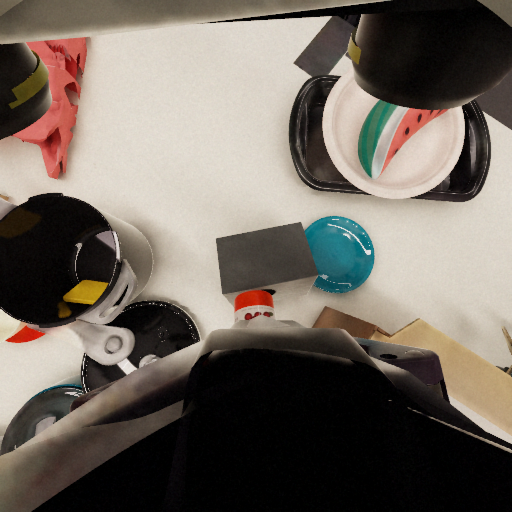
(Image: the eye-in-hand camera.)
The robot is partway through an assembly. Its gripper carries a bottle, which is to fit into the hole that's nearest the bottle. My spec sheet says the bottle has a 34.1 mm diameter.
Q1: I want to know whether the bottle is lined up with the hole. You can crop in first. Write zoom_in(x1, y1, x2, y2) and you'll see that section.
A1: zoom_in(200, 240, 300, 340)
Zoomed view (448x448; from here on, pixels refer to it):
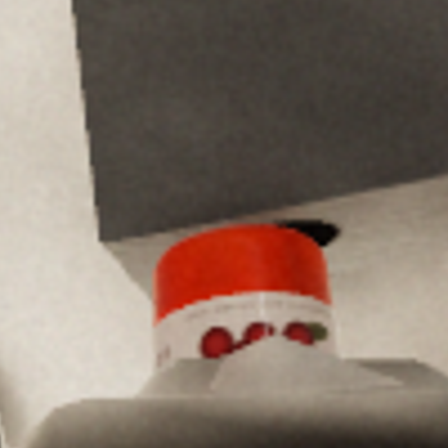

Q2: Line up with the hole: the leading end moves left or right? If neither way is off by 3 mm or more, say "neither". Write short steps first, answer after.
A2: Leading end at (238, 255), hole at (260, 247)
Gap along the axis ≈ 5.7 mm
Pushed straight in, it lands at (233, 227)
Its miss has a component of 23.0 px left
Scale that way ≈ 4.84 px/mm
Offset = 23.0 / 4.84 = 4.8 mm
=> Right

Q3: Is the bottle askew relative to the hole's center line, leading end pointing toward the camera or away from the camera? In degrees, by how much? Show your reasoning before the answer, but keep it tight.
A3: If it were straight, the bottle would be seen about 76° from end-on
It's seen about 66° from end-on
Its rear end leans 76 - 66 = 10° toward the camera, so its leading end points away from the camera
=> Away, 10 degrees

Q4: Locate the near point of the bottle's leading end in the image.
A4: (231, 220)

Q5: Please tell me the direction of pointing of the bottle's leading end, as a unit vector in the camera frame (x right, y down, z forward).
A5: [-0.10, -0.82, 0.57]

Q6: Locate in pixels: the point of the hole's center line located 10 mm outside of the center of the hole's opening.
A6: (269, 293)

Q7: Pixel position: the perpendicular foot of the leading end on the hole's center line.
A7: (265, 273)

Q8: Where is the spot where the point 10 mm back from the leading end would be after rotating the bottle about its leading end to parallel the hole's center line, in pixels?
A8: (247, 306)
